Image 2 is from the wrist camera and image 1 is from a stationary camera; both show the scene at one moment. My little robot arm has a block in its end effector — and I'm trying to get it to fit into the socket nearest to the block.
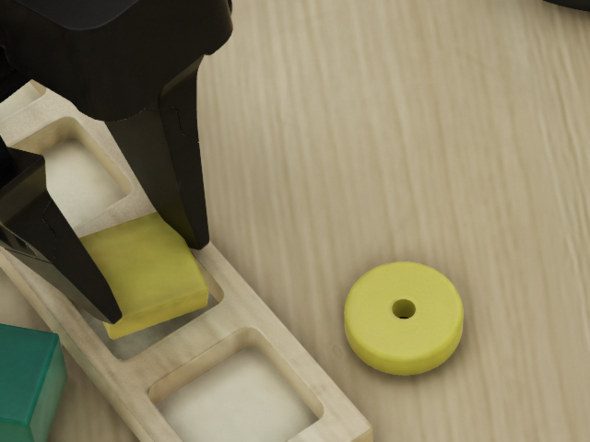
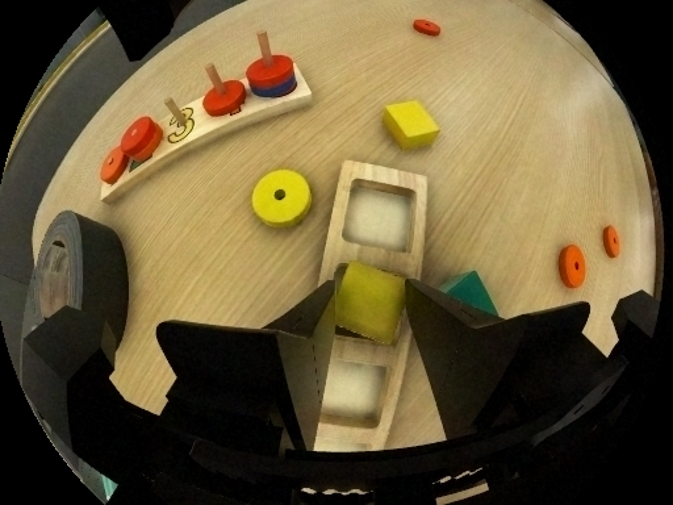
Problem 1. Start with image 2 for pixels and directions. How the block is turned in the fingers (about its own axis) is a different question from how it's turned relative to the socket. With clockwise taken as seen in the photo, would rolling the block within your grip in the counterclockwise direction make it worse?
No

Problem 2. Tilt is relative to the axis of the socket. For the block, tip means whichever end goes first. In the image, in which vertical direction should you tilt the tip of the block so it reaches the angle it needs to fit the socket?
Up

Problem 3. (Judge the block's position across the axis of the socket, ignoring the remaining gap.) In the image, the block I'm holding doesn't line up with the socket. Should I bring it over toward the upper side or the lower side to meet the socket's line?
lower

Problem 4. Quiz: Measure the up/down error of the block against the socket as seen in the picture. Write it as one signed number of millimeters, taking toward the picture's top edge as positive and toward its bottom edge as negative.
+1 mm

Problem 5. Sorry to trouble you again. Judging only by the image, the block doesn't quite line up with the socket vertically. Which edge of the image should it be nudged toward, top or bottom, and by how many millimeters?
Bottom, 1 mm

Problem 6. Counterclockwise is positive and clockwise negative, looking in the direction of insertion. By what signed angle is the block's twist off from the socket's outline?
-12°
